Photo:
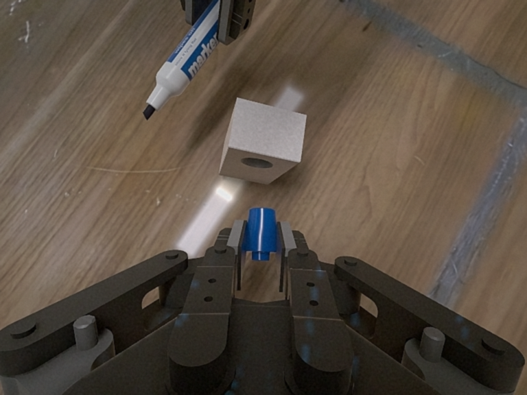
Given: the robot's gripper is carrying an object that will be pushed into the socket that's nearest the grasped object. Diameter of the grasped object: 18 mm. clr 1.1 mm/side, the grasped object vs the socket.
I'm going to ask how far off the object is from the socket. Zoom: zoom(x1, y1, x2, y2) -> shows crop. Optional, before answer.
zoom(170, 100, 360, 290)
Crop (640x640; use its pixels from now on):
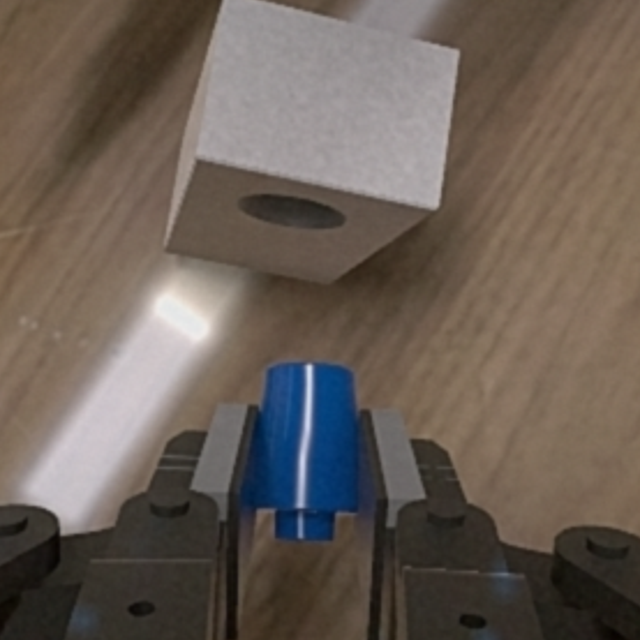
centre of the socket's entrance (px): (291, 212)
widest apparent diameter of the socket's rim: 111 px
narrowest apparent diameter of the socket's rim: 30 px
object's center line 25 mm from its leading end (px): (304, 520)
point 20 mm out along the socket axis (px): (274, 320)
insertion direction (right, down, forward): [0.15, -0.98, 0.16]
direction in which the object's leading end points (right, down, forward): [0.04, -0.97, 0.22]
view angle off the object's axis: 80°
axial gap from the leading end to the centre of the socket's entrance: 28.5 mm
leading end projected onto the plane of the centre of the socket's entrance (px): (334, 210)
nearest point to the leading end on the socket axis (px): (266, 367)
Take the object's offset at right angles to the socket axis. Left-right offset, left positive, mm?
-7.6 mm
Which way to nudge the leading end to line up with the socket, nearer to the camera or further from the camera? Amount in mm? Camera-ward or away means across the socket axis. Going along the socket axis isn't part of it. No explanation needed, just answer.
further, 5.8 mm
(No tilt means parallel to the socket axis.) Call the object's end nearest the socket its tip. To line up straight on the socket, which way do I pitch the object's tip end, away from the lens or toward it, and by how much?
Toward the lens, 4°
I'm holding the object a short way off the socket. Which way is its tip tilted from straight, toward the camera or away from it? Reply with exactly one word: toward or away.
away
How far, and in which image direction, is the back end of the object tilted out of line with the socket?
6° to the right
